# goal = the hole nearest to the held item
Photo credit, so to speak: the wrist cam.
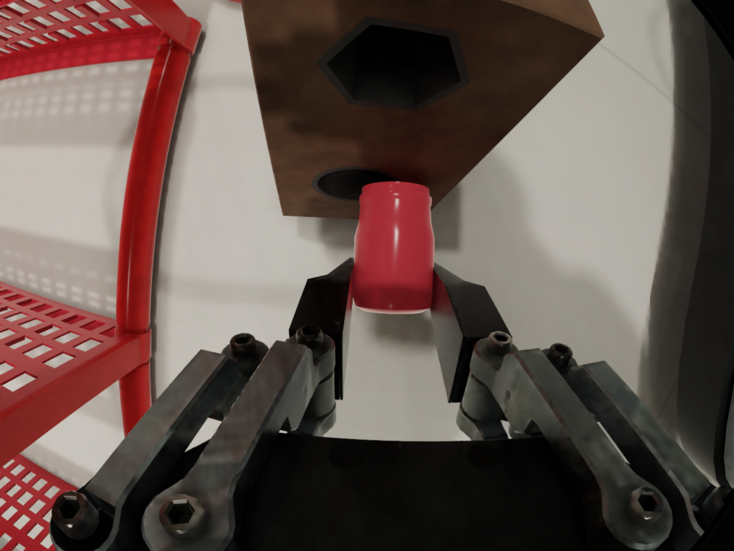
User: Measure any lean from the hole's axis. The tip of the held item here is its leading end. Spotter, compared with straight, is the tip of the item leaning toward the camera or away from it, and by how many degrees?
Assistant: Toward the camera, 9°
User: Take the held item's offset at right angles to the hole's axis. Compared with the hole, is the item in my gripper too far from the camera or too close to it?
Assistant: It's too close to the camera.
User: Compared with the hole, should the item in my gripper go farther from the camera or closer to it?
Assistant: It should go farther from the camera.
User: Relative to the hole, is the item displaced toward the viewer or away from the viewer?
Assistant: Toward the viewer
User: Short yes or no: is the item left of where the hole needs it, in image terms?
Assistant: No
